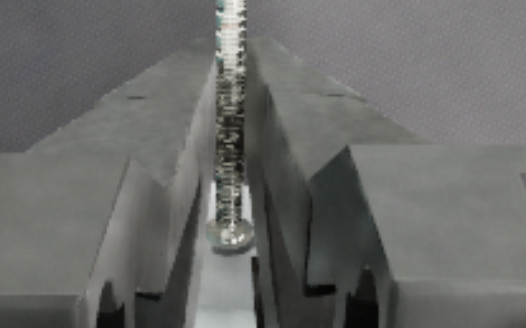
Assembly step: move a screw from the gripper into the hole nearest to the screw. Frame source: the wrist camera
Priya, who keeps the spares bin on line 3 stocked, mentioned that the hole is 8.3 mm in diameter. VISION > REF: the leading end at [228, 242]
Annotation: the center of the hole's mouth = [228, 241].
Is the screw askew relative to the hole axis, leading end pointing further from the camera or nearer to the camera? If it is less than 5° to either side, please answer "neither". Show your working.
If it were straight, the screw would be seen about 58° from end-on
It's seen about 60° from end-on
Its tail end leans 60 - 58 = 2° further from the camera, so its leading end points nearer to the camera
Answer: neither
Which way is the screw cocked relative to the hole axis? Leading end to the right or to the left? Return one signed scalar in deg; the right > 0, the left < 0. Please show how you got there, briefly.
Leading end at [228, 242]
30 mm back along its center line: [231, 50]
If it were straight, that would be at [230, 51]
The difference has a component of 0.7 px to the right
At about 7.42 px/mm, that's 0.7 / 7.42 = 0.1 mm
Its tail end leans asin(0.1 / 30) = 0° that way
Answer: 0
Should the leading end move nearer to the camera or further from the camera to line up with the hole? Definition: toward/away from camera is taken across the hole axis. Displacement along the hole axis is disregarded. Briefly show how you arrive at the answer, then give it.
Leading end at [228, 242], hole at [228, 241]
Gap along the axis ≈ 2.3 mm
Pushed straight in, it lands at [228, 255]
Its miss has a component of 14.0 px nearer to the camera
Scale that way ≈ 3.53 px/mm
Offset = 14.0 / 3.53 = 4.0 mm
Answer: Further
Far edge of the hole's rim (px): [228, 227]
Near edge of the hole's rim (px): [228, 256]
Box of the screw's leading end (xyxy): [205, 230, 252, 254]
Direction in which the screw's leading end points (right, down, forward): [-0.02, 0.89, 0.46]
